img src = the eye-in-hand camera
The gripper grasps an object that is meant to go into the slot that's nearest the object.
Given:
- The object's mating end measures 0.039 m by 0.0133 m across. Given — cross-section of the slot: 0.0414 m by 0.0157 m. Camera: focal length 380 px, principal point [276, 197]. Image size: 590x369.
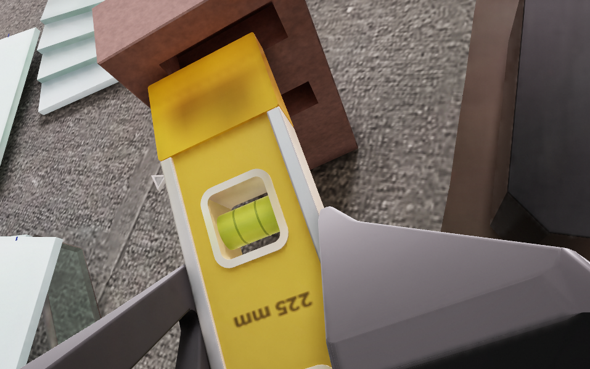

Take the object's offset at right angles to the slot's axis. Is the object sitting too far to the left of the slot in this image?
Yes
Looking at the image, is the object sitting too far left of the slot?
Yes
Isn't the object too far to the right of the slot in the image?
No
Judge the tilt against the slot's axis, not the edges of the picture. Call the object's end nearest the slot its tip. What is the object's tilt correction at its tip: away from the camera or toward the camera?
The tip needs 9° away from the camera.
